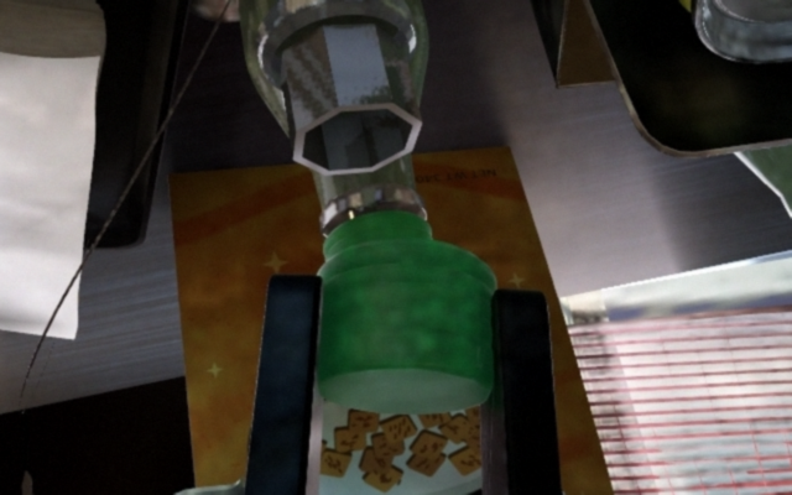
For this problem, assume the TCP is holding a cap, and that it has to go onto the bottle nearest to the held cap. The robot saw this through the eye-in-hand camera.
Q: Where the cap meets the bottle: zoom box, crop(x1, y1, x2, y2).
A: crop(120, 0, 600, 480)
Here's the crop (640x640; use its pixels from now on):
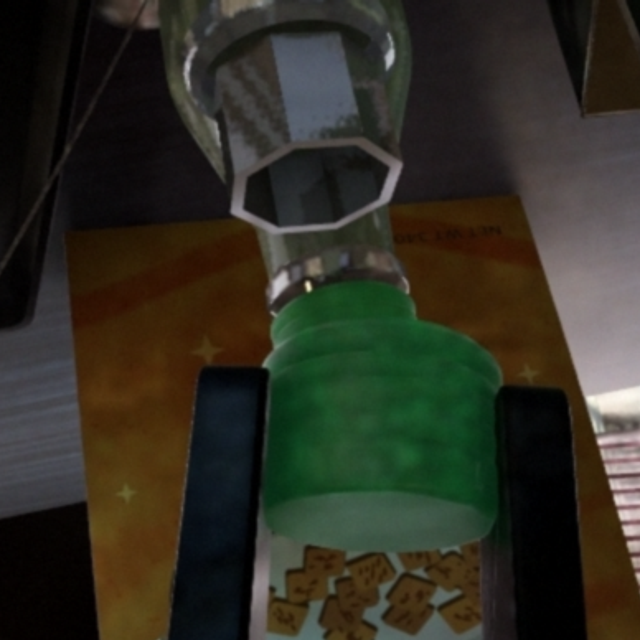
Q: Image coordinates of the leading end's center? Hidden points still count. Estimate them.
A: (381, 362)
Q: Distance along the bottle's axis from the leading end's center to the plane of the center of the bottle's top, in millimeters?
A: 21.4 mm
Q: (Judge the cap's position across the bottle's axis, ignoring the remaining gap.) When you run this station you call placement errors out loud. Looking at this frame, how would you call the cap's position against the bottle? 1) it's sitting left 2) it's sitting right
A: 2
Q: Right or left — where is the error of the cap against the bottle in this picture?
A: Right
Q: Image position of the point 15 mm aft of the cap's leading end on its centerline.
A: (378, 495)
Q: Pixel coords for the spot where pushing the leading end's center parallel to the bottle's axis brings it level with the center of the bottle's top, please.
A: (345, 195)
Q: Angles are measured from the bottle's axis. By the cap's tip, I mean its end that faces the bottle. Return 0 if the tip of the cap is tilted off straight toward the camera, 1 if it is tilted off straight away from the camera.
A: 1
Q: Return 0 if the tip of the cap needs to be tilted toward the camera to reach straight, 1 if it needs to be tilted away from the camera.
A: 0
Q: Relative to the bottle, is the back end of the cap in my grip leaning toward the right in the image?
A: No
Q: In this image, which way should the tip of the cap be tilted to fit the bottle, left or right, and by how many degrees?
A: Left, 12.4 degrees
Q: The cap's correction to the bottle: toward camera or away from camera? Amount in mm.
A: Toward camera, 2.9 mm.
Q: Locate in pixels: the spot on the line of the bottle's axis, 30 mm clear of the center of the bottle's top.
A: (366, 433)
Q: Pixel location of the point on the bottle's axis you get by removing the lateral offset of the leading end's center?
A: (351, 358)
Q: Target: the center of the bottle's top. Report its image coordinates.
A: (316, 188)
